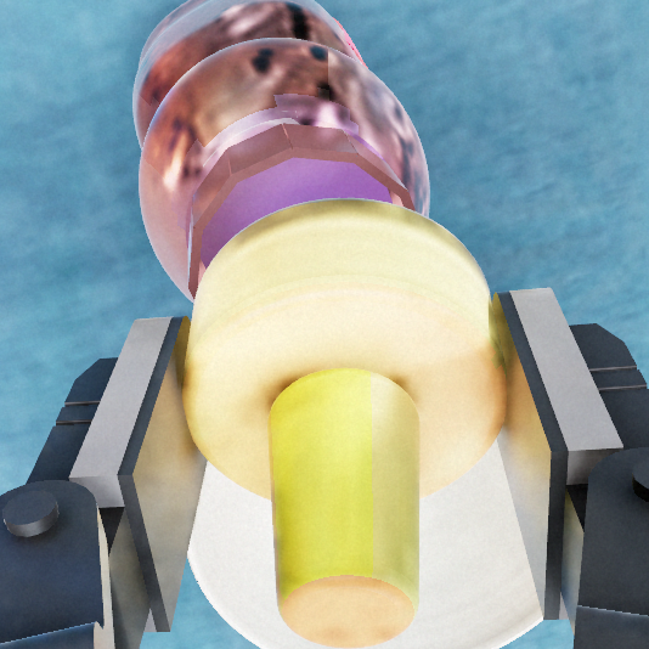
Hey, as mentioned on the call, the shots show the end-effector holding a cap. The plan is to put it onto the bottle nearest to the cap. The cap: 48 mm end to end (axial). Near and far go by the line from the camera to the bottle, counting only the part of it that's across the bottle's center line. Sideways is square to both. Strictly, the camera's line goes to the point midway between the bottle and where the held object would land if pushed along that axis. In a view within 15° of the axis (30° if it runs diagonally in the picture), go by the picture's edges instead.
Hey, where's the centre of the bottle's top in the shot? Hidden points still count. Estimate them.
[308, 267]
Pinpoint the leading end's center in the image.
[340, 318]
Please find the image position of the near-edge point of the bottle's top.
[267, 155]
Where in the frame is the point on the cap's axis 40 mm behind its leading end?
[346, 553]
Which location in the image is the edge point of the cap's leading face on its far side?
[381, 415]
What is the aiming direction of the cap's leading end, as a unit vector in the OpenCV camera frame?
[0.05, -0.68, 0.73]
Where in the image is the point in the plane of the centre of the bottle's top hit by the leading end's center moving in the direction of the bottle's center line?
[332, 295]
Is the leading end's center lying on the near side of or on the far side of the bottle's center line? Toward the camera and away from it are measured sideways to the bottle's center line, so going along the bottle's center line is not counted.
Far side
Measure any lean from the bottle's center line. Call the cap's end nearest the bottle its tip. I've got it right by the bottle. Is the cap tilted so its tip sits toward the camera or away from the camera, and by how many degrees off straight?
Tip toward the camera, 13°
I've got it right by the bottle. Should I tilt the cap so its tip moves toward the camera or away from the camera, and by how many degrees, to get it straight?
Tip away from the camera, 13°
